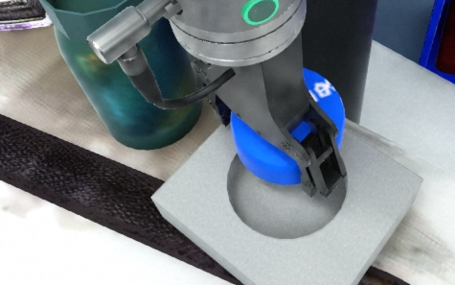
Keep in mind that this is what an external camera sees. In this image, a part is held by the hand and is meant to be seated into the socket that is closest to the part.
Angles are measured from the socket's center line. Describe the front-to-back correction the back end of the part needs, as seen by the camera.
Leaning away from the camera
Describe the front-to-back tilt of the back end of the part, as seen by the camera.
Leaning toward the camera
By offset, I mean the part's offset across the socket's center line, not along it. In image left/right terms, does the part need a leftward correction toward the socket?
Yes
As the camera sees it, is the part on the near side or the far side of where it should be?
the far side
